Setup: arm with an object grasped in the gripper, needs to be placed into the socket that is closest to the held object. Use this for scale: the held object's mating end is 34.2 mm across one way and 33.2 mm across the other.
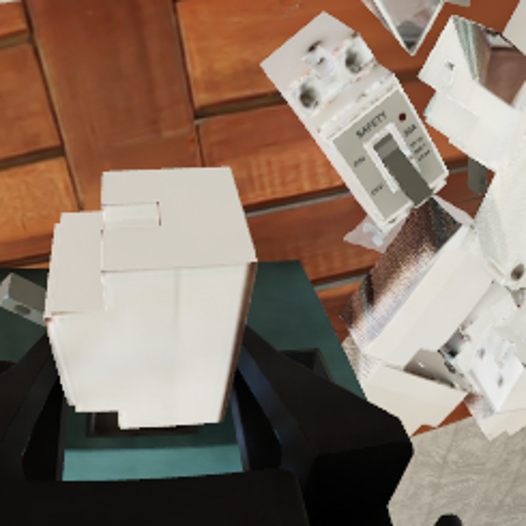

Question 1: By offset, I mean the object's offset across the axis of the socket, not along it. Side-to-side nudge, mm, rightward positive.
-9.7 mm
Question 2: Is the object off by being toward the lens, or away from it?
Toward the lens, 2.4 mm.
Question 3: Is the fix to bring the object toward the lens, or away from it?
Away from the lens, 2.4 mm.
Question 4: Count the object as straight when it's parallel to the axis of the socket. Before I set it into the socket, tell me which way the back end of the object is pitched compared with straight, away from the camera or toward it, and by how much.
Toward the camera by 16°
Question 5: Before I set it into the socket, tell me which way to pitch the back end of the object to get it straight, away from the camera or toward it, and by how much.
Away from the camera by 16°
